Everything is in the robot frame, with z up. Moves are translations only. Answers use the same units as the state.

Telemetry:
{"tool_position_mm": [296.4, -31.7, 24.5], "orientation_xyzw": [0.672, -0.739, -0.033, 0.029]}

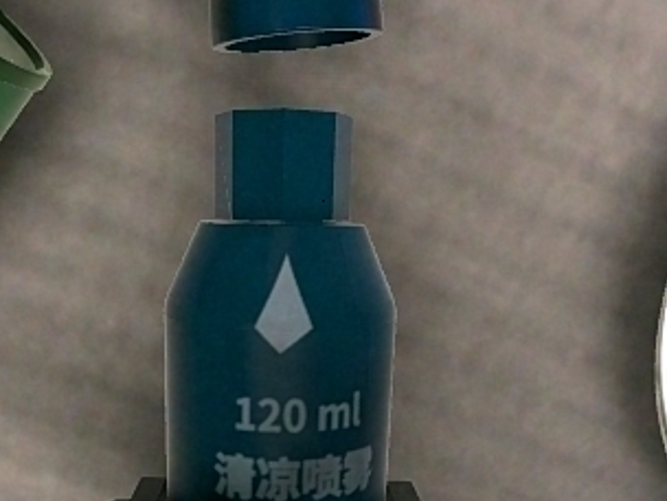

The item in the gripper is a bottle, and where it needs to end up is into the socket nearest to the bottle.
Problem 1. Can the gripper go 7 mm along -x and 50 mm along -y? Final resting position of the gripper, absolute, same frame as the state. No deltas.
[289.4, -81.7, 24.5]
